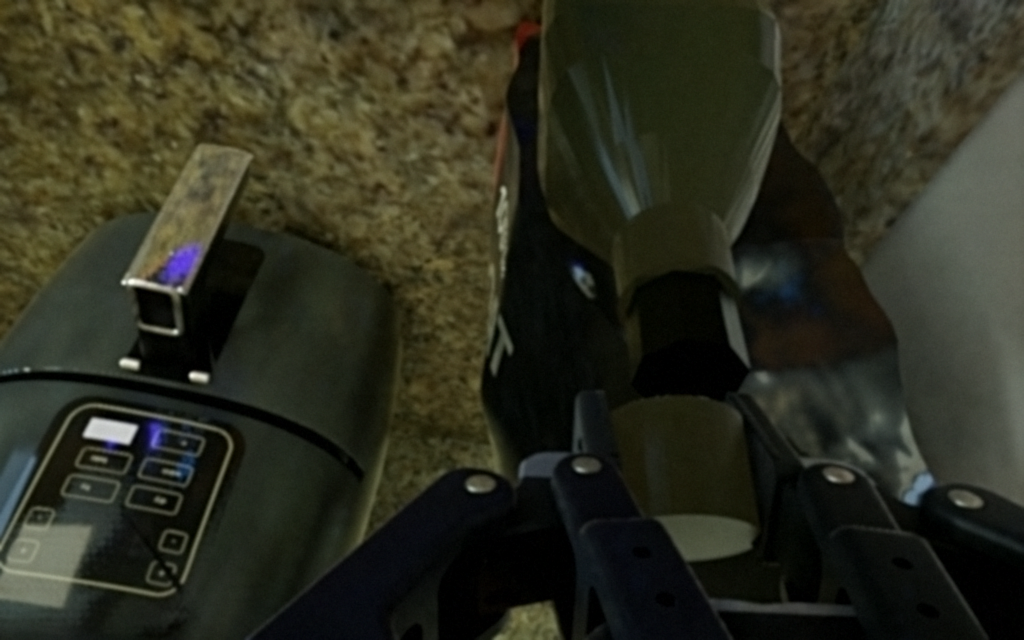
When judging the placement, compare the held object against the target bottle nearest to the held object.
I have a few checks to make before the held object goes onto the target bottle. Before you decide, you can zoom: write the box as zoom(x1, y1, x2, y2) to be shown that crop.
zoom(490, 270, 840, 620)
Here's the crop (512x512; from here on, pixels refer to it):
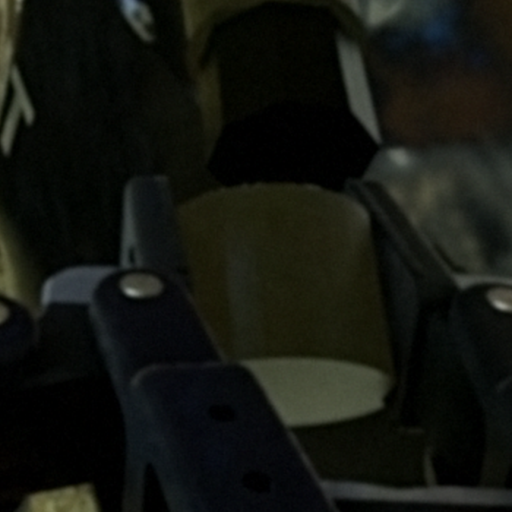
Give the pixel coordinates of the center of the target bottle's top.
[292, 157]
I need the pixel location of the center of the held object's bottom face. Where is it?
[261, 229]
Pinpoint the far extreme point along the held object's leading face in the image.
[269, 269]
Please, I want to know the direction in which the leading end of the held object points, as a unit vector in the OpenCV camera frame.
[0.04, -0.83, 0.56]
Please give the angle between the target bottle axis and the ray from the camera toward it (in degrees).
52.2°
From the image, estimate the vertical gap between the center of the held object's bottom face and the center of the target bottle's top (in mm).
9.3 mm
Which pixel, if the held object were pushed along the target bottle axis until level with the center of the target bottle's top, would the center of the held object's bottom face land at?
[255, 181]
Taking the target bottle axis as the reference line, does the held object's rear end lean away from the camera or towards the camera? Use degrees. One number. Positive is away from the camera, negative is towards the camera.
9.1
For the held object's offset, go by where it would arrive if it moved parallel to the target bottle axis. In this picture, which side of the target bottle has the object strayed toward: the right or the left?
It has strayed toward the left.
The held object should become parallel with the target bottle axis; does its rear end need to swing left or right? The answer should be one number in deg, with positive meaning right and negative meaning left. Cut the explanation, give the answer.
1.1
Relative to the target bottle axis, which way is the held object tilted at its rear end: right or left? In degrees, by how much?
Left, 1.1°
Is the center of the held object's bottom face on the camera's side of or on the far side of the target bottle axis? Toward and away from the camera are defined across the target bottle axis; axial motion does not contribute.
Far side
